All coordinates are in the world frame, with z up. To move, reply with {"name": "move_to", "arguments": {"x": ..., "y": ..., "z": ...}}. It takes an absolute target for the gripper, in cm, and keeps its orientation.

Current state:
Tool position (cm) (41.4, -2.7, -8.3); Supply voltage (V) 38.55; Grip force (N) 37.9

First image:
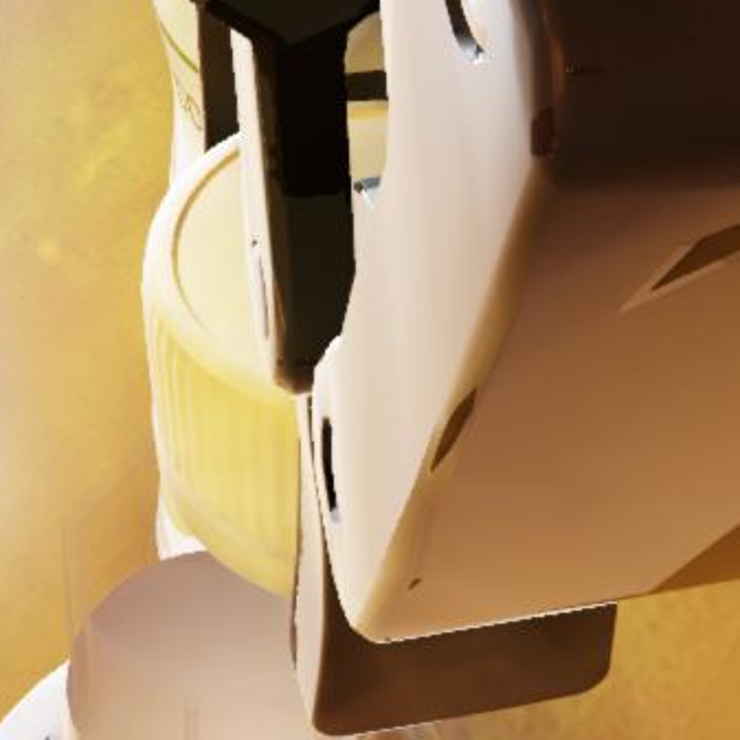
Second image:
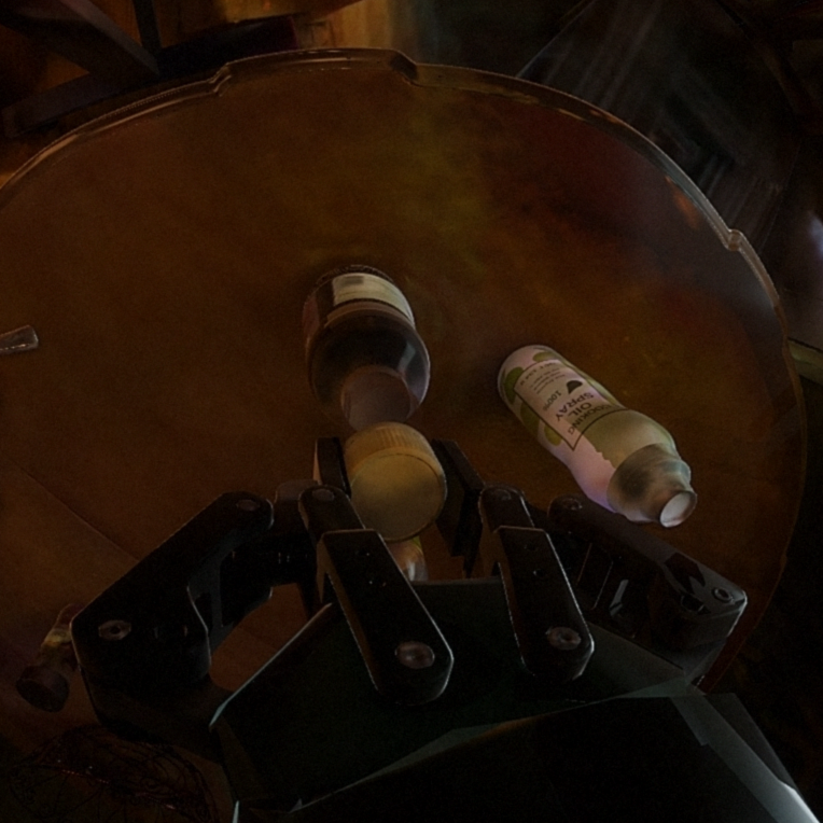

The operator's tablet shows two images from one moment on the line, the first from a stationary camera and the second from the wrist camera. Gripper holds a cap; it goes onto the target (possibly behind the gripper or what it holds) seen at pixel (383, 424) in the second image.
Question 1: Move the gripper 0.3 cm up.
{"name": "move_to", "arguments": {"x": 41.4, "y": -2.7, "z": -8.0}}
